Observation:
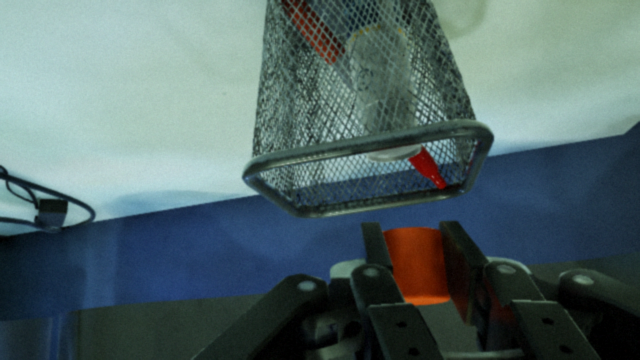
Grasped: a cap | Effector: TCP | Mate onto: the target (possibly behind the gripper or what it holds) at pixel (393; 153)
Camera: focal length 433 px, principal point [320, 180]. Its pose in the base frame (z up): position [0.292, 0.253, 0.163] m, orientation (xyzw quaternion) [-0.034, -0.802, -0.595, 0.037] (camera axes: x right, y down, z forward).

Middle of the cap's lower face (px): [406, 235]
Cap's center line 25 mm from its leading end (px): [413, 301]
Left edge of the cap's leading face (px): [372, 238]
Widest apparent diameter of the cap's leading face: 70 px
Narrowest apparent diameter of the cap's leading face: 16 px
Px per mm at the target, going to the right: 2.4
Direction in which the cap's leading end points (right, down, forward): [-0.02, -0.93, 0.37]
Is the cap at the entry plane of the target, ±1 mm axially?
No
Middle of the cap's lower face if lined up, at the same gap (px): [407, 237]
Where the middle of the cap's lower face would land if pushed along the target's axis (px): [393, 150]
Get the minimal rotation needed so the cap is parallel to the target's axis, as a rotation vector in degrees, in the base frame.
[-5, -4, 0]
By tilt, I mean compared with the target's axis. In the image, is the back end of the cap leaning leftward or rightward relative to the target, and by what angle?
Leftward, 3°
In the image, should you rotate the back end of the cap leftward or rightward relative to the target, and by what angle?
Rightward, 3°
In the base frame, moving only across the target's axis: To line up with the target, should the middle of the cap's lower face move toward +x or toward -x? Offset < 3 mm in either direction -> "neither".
neither
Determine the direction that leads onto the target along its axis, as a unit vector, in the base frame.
[0.00, 0.00, -1.00]
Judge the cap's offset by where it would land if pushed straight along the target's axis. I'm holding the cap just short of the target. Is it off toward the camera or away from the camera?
It's off toward the camera.
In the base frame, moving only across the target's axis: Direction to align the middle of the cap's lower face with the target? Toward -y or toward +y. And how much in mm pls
+y, 3.8 mm
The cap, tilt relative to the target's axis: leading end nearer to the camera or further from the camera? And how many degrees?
Further, 5 degrees
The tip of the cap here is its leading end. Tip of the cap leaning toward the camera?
No
